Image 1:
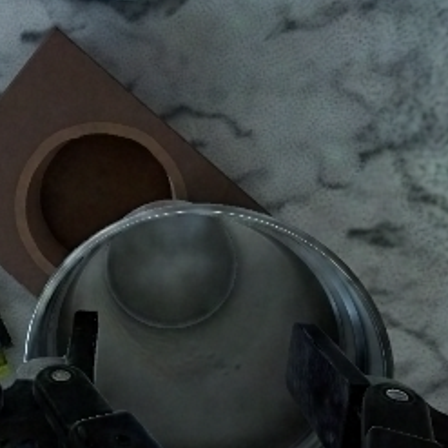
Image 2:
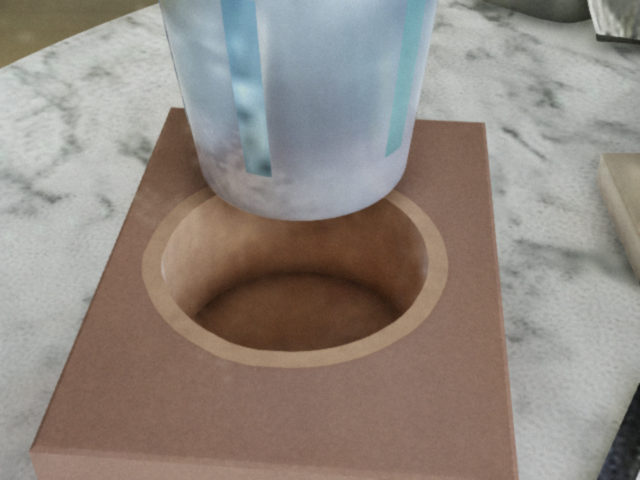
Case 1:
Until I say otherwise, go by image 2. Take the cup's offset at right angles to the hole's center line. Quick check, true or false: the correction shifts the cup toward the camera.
True

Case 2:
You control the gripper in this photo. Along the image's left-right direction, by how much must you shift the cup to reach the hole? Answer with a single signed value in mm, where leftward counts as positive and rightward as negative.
+2.4 mm
